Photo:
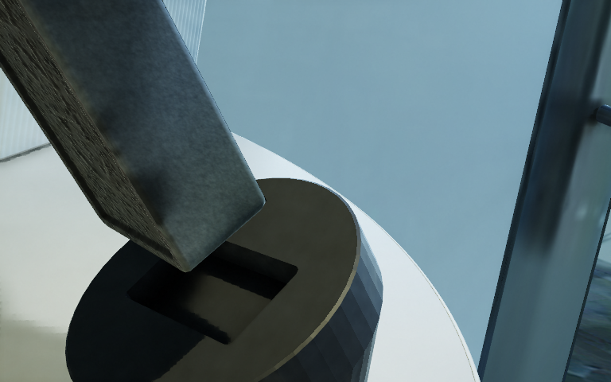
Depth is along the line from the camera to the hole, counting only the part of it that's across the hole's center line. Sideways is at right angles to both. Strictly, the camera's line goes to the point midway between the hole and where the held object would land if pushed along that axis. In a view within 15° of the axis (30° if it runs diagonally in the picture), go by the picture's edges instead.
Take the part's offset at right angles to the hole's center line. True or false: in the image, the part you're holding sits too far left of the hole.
False

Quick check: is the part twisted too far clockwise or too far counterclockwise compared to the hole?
clockwise
